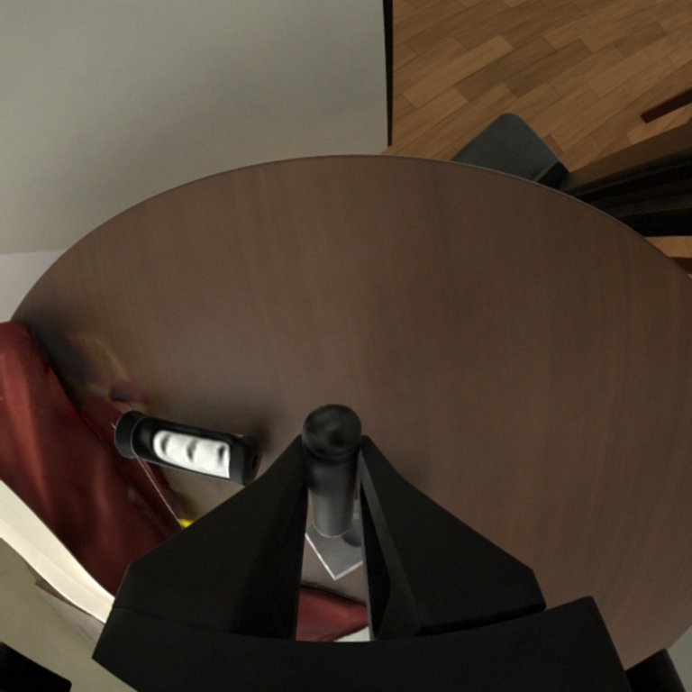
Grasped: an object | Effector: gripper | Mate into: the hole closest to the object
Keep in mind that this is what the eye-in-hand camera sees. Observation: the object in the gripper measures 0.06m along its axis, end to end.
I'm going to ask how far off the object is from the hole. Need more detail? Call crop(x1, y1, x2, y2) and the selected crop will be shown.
crop(240, 410, 410, 580)
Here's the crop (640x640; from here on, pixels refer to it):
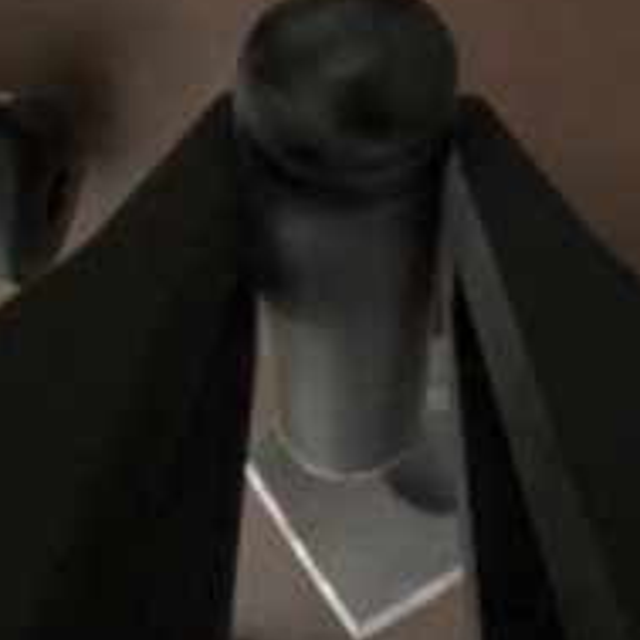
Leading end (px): (348,427)
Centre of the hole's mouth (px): (447,450)
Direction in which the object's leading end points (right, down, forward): [-0.02, 0.85, 0.52]
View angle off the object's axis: 29°
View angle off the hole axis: 13°

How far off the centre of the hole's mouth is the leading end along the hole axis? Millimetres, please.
Unclear from nearly end-on: probably 12 to 30 mm. A side view would settle it.
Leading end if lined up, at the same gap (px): (458,402)
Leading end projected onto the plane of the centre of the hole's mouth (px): (352,472)
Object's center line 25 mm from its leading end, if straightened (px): (342,363)

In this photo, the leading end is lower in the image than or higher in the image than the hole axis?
Lower

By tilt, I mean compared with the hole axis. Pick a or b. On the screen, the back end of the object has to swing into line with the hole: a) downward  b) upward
a

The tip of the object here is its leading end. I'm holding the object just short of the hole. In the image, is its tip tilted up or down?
Down
